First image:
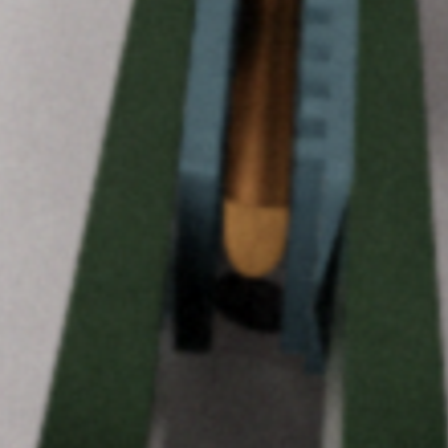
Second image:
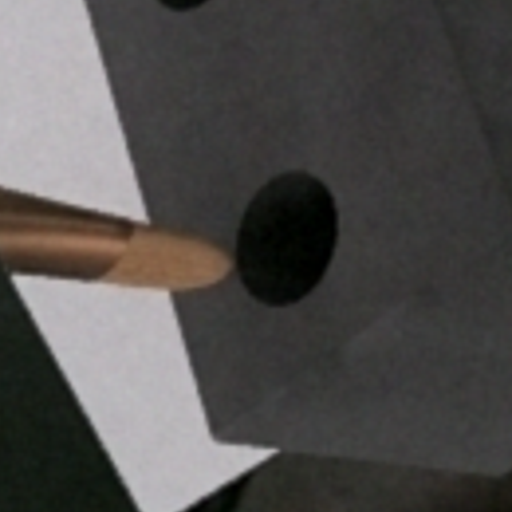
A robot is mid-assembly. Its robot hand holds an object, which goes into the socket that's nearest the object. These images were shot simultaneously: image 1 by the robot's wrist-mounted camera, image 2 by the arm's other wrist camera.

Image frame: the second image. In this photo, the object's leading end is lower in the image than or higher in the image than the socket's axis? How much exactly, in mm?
lower, 2.8 mm
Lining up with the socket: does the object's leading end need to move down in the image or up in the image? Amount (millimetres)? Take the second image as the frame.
up, 2.8 mm
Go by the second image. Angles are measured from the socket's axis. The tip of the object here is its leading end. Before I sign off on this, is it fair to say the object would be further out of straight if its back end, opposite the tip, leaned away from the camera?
Yes
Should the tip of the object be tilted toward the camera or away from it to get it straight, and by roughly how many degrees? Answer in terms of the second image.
Away from the camera, 15°
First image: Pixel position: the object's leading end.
x=252, y=276
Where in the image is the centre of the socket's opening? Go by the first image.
x=254, y=302
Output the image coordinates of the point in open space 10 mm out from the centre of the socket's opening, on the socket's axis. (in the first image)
x=282, y=227
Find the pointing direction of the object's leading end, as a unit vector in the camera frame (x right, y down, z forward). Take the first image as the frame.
[-0.06, 0.90, 0.44]
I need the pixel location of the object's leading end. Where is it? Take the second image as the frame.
x=227, y=271
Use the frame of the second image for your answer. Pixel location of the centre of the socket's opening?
x=285, y=238
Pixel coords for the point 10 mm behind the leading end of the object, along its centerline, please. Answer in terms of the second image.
x=88, y=246
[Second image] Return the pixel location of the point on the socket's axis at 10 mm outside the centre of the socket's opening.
x=175, y=216
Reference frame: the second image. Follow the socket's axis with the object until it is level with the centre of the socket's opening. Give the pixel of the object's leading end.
x=280, y=280
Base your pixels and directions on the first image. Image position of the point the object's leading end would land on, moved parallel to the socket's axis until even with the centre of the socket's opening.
x=238, y=313
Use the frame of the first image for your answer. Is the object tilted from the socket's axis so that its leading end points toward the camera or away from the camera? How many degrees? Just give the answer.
toward, 7°
